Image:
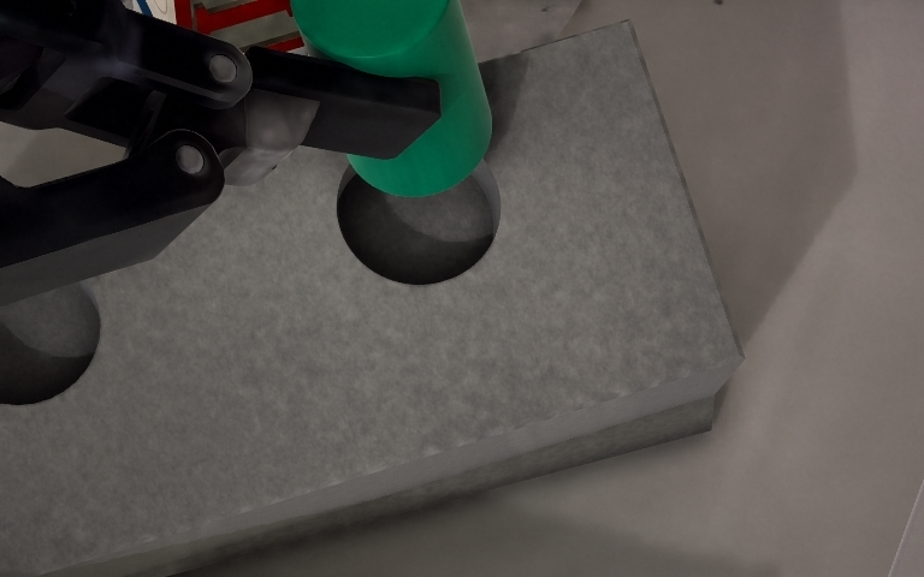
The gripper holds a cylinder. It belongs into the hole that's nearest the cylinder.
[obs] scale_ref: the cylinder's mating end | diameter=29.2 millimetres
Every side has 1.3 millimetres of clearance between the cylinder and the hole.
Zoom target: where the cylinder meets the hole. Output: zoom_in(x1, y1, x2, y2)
zoom_in(240, 0, 640, 400)
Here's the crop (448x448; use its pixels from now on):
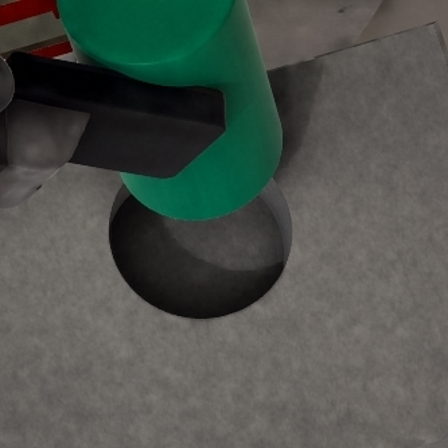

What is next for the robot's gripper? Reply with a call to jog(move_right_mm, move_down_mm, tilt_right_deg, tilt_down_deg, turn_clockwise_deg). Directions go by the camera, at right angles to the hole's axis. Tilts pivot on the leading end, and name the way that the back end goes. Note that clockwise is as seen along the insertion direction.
jog(0.6, 13.3, 12, 11, 0)
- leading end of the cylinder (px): (199, 146)
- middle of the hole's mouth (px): (200, 231)
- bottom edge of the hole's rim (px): (200, 321)
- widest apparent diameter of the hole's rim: 184 px
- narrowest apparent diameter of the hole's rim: 174 px
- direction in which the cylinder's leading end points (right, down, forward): [0.14, 0.37, 0.92]
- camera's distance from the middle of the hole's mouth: 65.1 cm
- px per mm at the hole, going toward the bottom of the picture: 5.6

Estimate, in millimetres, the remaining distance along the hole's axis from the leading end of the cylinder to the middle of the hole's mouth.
Hard to tell when looking along the axis: roughly 0 to 47 mm. A look from the side would settle it.
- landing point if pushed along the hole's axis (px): (197, 156)
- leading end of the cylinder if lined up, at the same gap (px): (203, 221)
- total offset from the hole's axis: 13 mm
